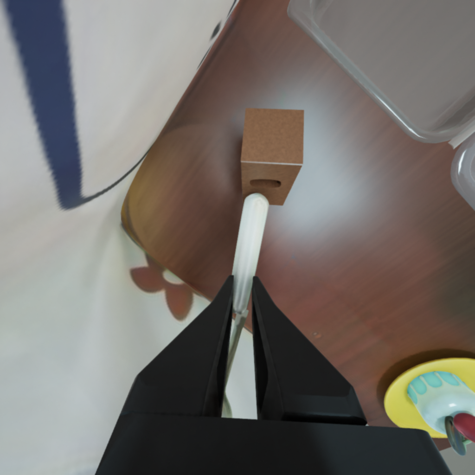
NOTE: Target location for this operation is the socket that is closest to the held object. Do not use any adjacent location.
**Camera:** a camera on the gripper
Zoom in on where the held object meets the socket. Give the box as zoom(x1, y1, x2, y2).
zoom(220, 130, 350, 260)
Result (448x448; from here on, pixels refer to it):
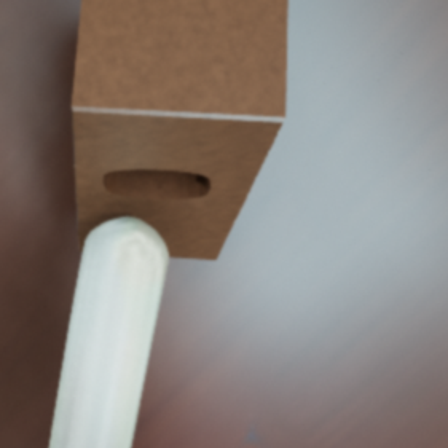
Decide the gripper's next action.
Tilt the held object's back end 6° right, pivoting on its leading end. Move the held object 4.2 mm right and 9.3 mm closer to the camera. Then slide it straight in.
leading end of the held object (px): [132, 220]
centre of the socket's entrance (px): [156, 185]
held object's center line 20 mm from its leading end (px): [114, 312]
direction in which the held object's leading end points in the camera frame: [0.20, -0.96, 0.21]
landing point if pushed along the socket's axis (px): [133, 206]
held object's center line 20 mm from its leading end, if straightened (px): [125, 313]
